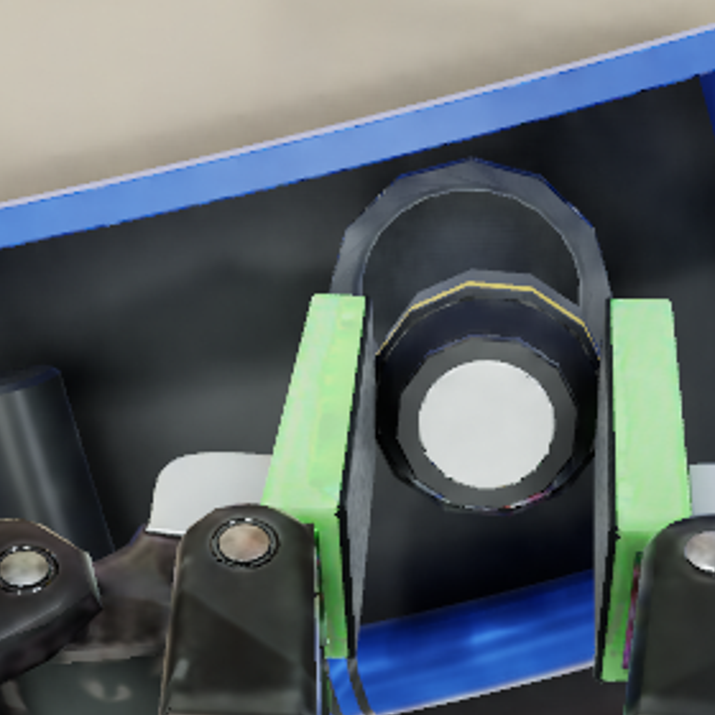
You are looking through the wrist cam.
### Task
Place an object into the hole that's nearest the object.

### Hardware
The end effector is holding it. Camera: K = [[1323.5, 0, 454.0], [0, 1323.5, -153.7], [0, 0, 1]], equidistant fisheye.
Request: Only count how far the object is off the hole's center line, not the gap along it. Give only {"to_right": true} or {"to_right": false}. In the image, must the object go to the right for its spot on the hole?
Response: {"to_right": false}

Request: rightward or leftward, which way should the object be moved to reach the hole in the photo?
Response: leftward

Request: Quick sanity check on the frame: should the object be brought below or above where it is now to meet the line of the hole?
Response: Above

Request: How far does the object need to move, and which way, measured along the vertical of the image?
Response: 7.7 mm toward the top

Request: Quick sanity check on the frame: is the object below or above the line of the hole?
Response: Below
